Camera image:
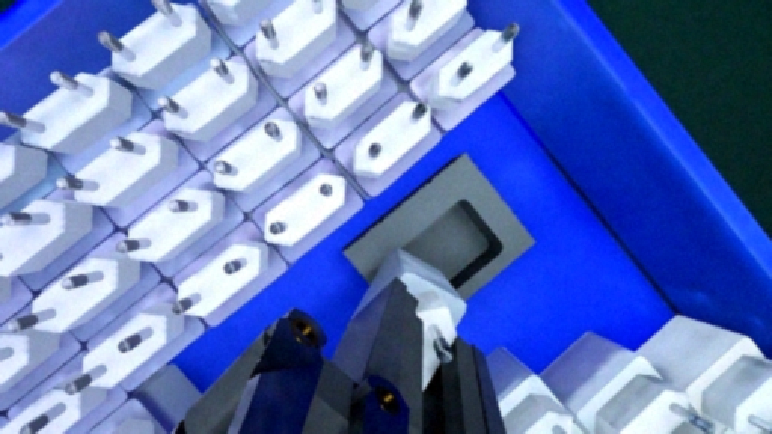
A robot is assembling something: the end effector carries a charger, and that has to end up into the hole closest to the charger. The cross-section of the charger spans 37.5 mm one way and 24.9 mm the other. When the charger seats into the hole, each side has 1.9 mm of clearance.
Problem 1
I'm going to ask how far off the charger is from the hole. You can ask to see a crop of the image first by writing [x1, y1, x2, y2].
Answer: [220, 54, 600, 434]
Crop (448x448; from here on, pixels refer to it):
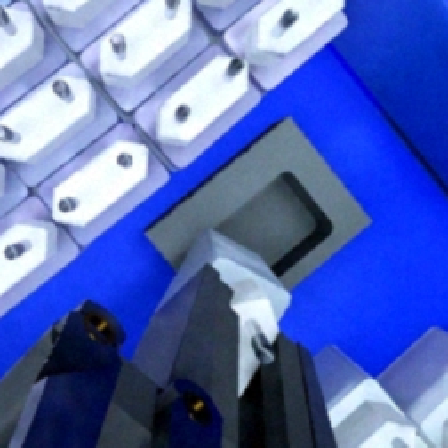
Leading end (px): [208, 287]
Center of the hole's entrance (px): [268, 234]
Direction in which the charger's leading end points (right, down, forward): [-0.07, -0.13, 0.99]
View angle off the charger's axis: 18°
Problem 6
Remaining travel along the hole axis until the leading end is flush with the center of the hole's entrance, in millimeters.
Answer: Hard to tell when looking along the axis: about 0 to 15 mm. A look from the side would settle it.
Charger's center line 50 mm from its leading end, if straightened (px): [229, 321]
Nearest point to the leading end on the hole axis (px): [270, 235]
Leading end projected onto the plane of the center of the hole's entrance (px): [207, 286]
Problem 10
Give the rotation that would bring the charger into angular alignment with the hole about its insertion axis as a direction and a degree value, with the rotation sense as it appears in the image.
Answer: clockwise 22 deg
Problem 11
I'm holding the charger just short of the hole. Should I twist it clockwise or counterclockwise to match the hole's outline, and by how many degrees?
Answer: Clockwise, 22 degrees.
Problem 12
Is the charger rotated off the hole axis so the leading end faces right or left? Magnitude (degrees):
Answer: Right, 1°
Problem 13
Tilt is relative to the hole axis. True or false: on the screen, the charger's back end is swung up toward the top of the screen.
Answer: False
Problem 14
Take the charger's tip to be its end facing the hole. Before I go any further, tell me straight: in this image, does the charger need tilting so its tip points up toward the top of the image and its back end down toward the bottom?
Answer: No
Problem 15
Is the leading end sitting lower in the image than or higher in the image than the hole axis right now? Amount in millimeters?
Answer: Lower, 18.2 mm
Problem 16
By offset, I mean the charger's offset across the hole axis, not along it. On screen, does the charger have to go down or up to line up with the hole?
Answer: Up
